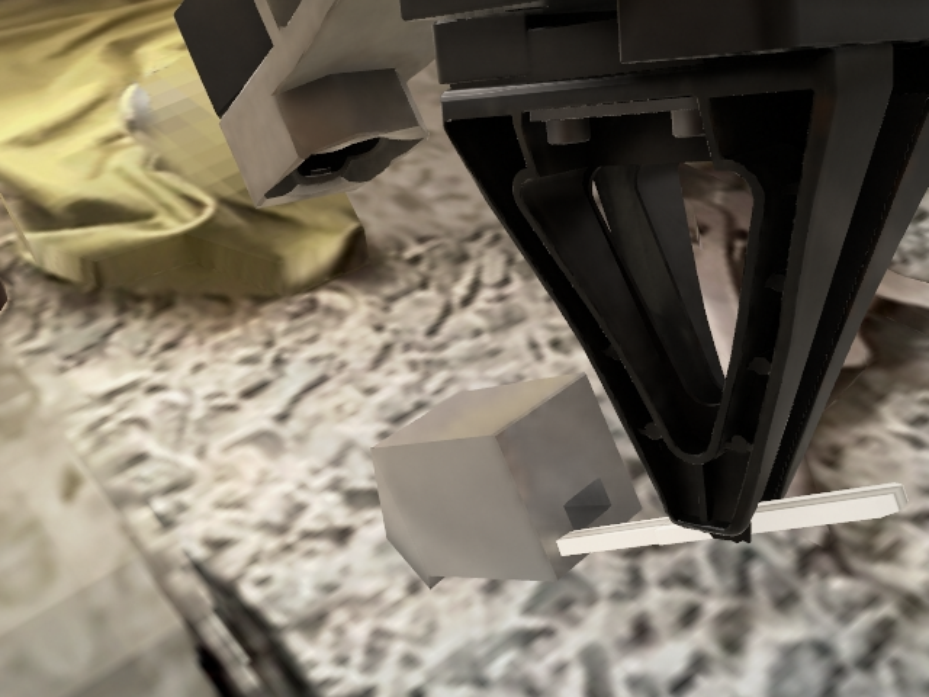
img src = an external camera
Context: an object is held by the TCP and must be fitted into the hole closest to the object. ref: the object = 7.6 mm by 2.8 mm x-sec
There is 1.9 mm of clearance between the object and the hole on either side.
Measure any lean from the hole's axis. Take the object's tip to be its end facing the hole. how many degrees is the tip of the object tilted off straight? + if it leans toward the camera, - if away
+5°
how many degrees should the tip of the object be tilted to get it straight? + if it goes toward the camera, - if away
-5°
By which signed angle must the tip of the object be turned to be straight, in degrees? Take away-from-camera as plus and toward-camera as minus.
+5°
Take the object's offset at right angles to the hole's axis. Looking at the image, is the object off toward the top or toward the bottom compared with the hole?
It's off toward the bottom of the image.
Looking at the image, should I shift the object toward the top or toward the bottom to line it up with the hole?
Shift it toward the top of the image.
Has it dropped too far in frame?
Yes
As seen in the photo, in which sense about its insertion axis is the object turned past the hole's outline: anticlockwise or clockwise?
clockwise
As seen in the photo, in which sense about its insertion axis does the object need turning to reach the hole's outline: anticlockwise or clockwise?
anticlockwise
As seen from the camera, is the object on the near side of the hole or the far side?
near
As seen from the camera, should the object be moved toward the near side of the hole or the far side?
far
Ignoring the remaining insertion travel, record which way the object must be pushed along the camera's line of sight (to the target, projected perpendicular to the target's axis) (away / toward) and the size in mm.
Away, 8.0 mm
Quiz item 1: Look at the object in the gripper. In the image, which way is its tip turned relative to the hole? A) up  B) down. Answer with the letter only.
B
